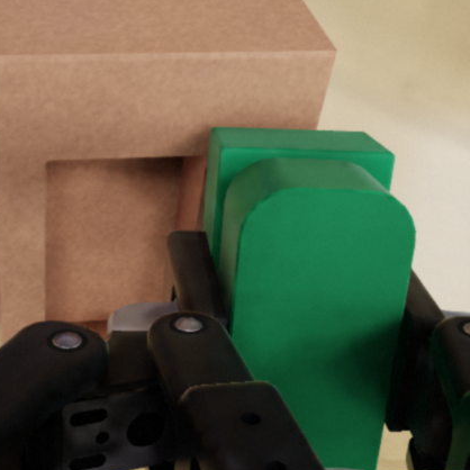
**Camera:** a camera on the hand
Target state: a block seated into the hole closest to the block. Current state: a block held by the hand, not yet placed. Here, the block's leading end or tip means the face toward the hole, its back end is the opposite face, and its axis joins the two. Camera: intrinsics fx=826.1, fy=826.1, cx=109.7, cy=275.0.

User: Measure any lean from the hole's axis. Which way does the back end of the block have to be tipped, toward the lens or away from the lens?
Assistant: Away from the lens
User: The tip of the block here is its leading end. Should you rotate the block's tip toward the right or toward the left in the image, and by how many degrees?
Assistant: Toward the left, 2°
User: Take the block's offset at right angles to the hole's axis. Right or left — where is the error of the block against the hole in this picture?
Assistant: Right
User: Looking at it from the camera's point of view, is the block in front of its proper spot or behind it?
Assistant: front
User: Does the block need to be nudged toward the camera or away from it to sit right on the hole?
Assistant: Away from it
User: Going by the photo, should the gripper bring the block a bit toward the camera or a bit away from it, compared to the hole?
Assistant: A bit away from the camera, 1 mm.
